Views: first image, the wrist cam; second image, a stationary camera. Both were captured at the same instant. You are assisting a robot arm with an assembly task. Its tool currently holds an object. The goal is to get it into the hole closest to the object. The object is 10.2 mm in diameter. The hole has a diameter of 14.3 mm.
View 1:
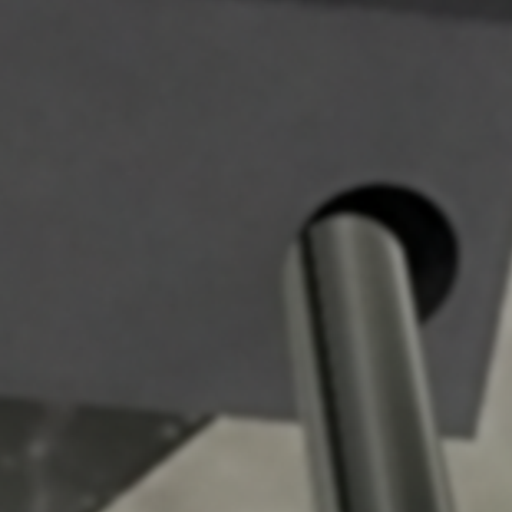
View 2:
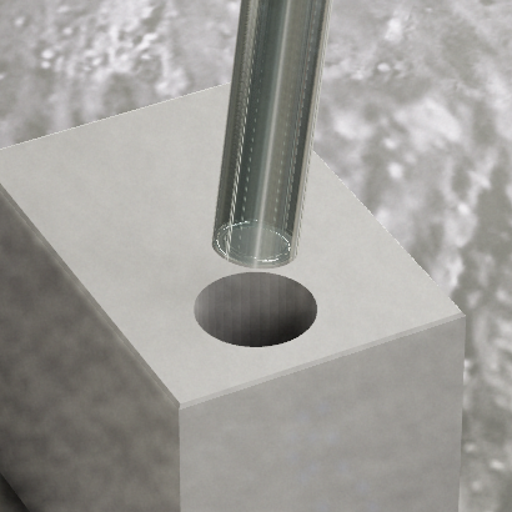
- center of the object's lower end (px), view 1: (344, 276)
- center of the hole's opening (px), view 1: (374, 263)
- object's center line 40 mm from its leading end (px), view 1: (373, 455)
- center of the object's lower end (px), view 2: (255, 245)
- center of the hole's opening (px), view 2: (255, 309)
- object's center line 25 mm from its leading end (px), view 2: (279, 56)
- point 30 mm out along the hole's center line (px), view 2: (255, 95)
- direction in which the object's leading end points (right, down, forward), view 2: [-0.15, 0.83, 0.53]
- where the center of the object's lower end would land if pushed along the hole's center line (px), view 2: (255, 289)
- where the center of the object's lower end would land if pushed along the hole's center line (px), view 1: (339, 240)

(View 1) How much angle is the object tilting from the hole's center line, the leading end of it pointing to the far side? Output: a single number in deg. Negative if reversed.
8

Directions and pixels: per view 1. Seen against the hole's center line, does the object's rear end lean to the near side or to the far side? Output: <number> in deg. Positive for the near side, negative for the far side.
8

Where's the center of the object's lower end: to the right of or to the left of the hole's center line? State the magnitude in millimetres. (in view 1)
left, 2.7 mm

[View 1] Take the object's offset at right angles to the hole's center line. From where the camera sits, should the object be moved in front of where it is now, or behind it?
behind
